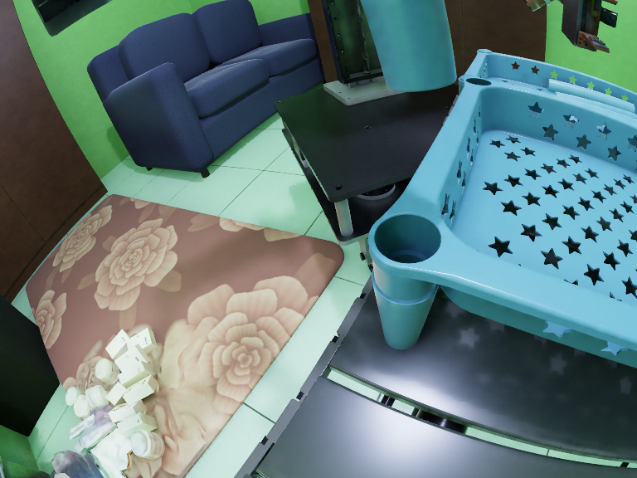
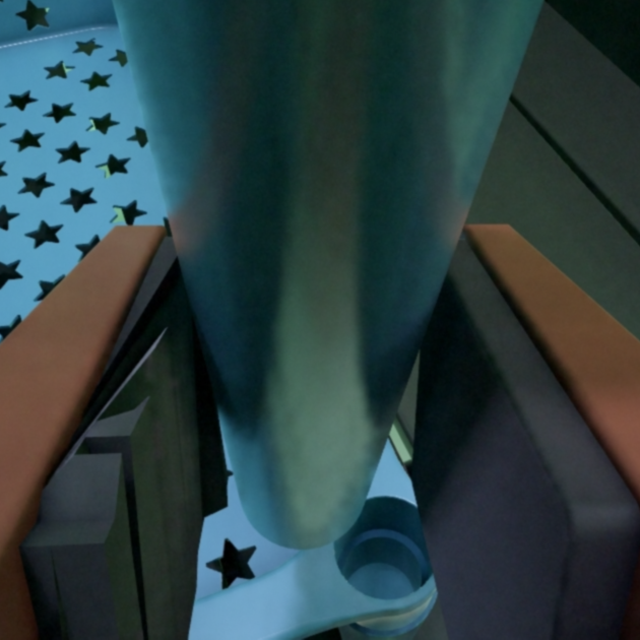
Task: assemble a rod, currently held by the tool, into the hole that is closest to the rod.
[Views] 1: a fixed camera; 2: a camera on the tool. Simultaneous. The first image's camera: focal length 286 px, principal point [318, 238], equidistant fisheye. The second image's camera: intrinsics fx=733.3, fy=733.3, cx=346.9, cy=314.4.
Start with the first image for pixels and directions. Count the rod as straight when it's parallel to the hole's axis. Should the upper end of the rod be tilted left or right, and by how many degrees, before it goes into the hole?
Right, 7 degrees

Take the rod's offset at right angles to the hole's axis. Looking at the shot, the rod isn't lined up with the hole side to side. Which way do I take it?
Left

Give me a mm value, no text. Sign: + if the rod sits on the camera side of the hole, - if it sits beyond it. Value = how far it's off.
-14.0

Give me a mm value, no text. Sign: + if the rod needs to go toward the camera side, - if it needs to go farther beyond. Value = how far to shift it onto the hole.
14.0
